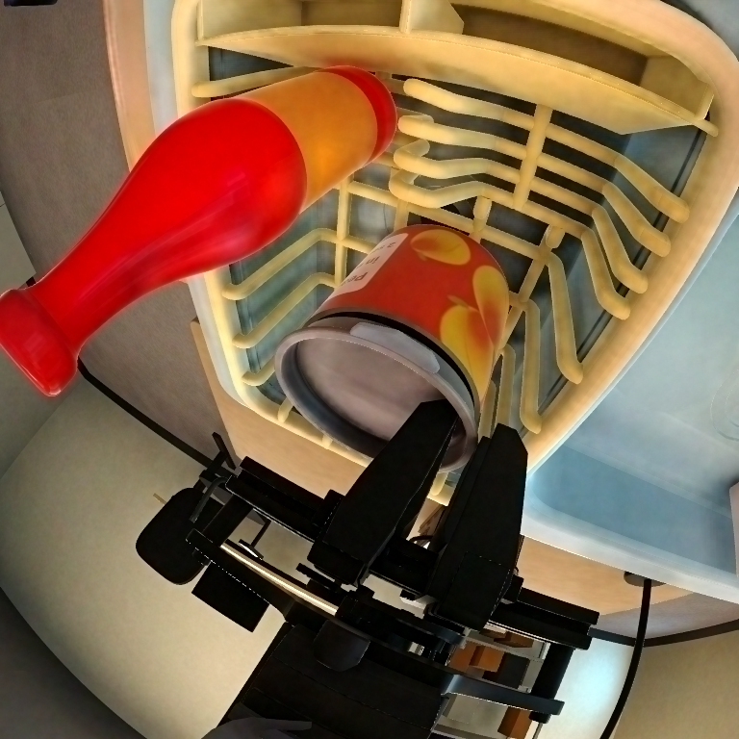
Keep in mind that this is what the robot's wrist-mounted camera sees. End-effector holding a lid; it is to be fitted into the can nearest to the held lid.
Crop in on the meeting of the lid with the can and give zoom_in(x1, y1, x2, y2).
zoom_in(250, 200, 560, 510)
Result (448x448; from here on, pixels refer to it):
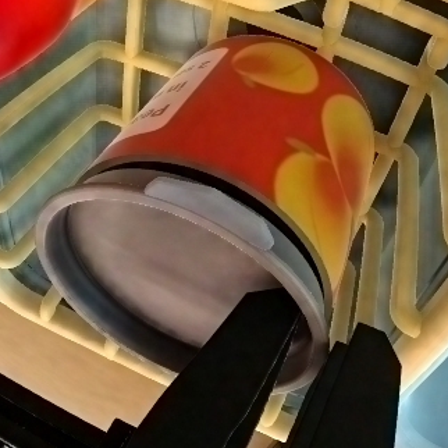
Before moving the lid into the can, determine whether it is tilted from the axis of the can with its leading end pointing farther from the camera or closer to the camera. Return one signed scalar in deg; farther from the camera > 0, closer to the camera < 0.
-4
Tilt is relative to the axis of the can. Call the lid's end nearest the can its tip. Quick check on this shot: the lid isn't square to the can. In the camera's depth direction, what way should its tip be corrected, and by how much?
Away from the camera, 4°
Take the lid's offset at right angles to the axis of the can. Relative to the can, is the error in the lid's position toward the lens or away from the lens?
Toward the lens
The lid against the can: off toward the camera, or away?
toward the camera
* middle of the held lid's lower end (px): (188,277)
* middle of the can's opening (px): (191,271)
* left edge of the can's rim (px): (74,204)
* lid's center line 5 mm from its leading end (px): (178,295)
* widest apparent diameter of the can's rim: 273 px
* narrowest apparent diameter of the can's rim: 162 px
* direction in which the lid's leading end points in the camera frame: [0.43, -0.72, 0.55]
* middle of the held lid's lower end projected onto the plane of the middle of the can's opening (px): (196,262)
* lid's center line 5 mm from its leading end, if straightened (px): (178,294)
